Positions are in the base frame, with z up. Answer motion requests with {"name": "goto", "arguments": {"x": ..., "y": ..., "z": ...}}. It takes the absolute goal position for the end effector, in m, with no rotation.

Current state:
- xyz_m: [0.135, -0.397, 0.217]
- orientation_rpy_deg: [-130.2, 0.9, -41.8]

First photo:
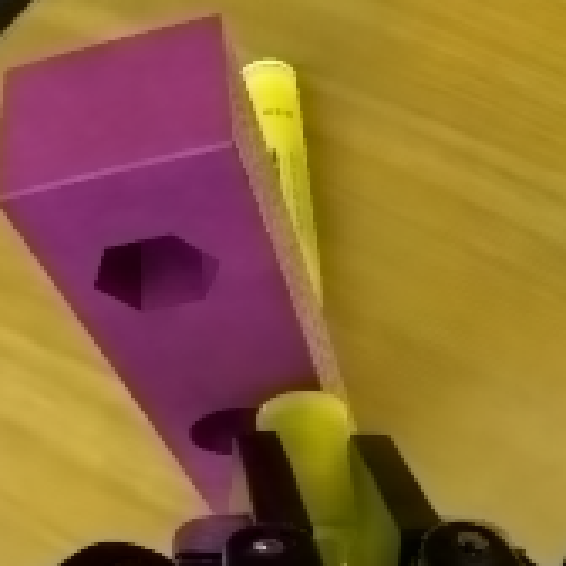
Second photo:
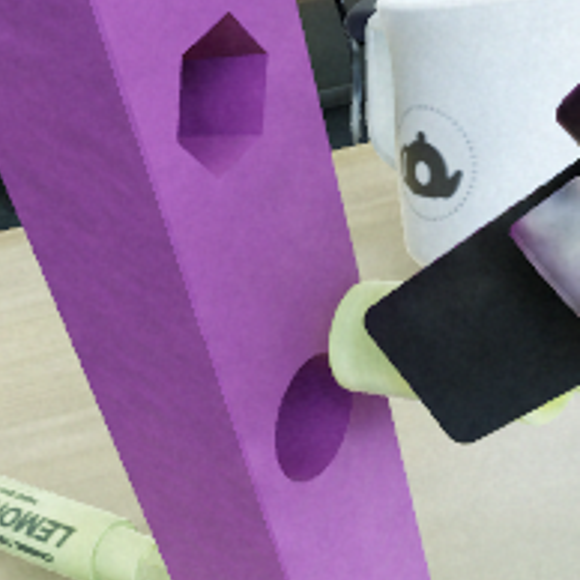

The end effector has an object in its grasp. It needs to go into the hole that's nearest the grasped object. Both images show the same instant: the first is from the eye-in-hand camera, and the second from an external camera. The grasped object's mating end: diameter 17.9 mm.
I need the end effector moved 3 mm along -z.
{"name": "goto", "arguments": {"x": 0.135, "y": -0.397, "z": 0.214}}
